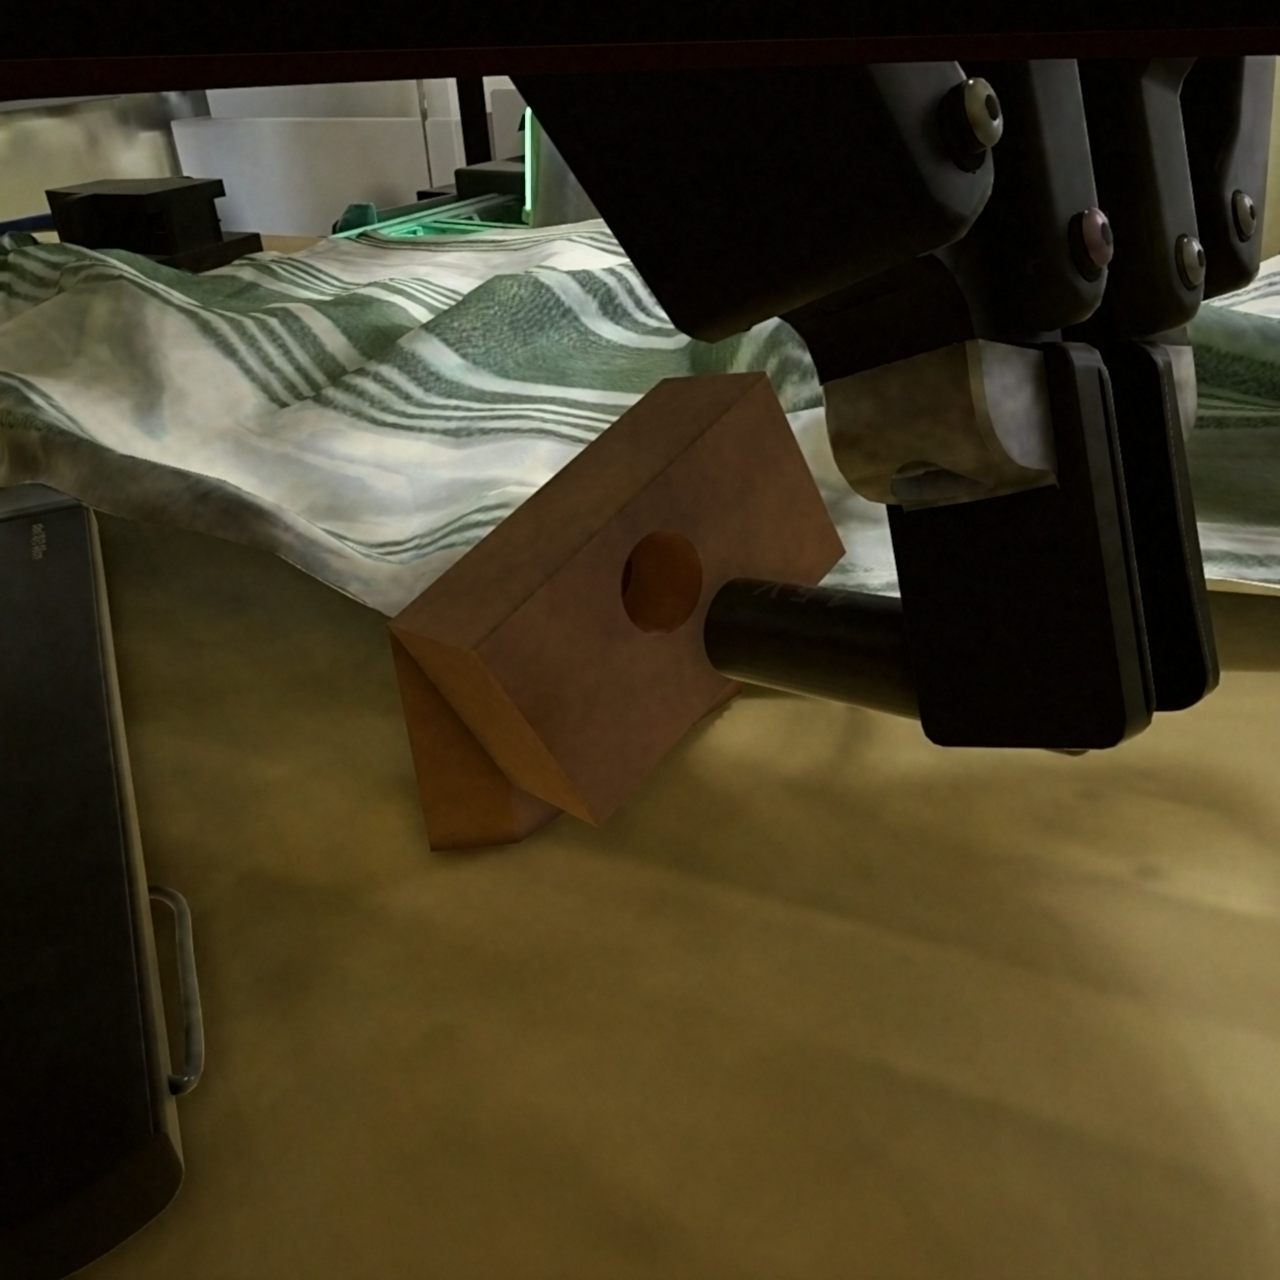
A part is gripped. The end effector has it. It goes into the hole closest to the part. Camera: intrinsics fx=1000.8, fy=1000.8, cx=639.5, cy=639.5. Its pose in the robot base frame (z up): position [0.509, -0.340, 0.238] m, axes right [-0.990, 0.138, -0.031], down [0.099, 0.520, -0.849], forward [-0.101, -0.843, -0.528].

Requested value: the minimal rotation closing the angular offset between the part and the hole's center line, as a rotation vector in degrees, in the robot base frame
[1, 2, -5]
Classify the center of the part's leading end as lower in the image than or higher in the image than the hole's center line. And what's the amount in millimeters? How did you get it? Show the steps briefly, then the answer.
Leading end at (728, 625), hole at (662, 582)
Gap along the axis ≈ 10.0 mm
Pushed straight in, it lands at (681, 615)
Its miss has a component of 28.4 px down in the image
Scale that way ≈ 6.87 px/mm
Offset = 28.4 / 6.87 = 4.1 mm
Answer: Lower, 4.1 mm
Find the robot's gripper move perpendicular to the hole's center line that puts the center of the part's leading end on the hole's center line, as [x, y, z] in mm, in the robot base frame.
[2.7, -0.1, 5.7]
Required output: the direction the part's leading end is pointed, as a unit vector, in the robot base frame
[0.60, -0.77, -0.22]
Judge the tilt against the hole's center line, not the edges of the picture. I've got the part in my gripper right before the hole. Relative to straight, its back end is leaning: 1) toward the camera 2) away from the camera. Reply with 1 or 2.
2
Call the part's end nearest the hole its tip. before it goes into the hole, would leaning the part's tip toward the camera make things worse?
yes
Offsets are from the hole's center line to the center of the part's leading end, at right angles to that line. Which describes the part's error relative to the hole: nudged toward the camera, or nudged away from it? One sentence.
It's nudged away from the camera.
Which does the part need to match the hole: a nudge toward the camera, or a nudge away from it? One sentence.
It needs a nudge toward the camera.
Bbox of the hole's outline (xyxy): [620, 529, 702, 635]
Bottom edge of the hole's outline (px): (652, 634)
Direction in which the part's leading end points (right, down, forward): [-0.69, -0.15, 0.70]
